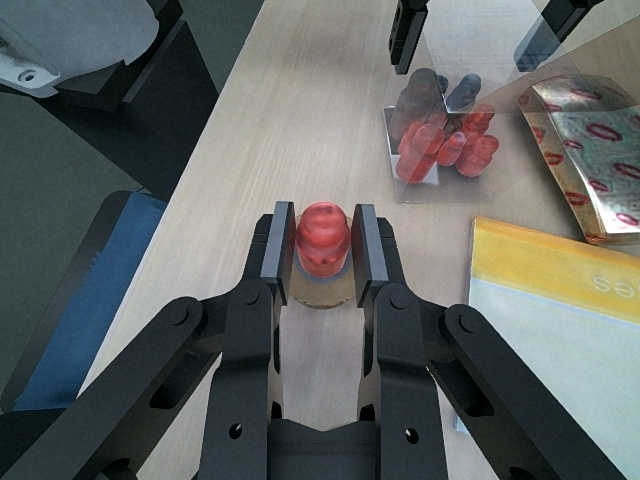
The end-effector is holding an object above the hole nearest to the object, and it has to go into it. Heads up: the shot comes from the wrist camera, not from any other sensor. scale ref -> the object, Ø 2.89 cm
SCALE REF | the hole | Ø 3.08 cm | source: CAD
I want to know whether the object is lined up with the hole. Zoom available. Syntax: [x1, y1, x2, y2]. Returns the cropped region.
[260, 200, 380, 320]
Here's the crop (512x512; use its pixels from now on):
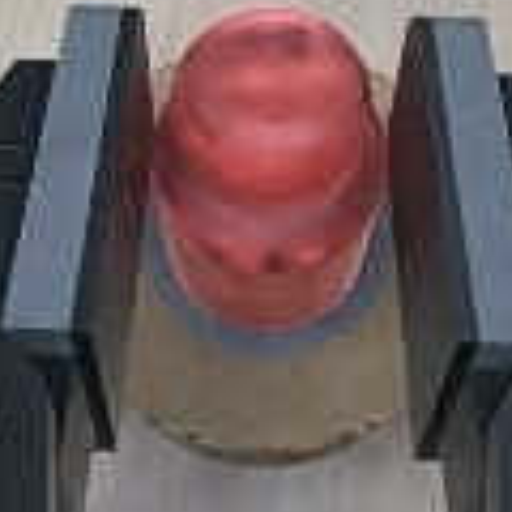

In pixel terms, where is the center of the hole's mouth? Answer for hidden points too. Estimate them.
(266, 230)

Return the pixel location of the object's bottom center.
(265, 236)

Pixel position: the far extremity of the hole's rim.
(269, 135)

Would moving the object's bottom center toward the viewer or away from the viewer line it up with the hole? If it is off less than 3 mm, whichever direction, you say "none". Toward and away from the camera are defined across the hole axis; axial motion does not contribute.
none

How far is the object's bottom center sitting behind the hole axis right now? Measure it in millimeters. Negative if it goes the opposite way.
-1.7

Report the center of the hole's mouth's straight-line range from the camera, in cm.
15.1 cm

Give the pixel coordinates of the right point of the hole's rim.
(369, 233)

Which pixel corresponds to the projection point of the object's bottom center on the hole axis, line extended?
(267, 225)

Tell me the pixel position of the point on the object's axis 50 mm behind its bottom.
(272, 92)

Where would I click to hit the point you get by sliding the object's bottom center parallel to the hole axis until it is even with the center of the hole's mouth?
(265, 241)
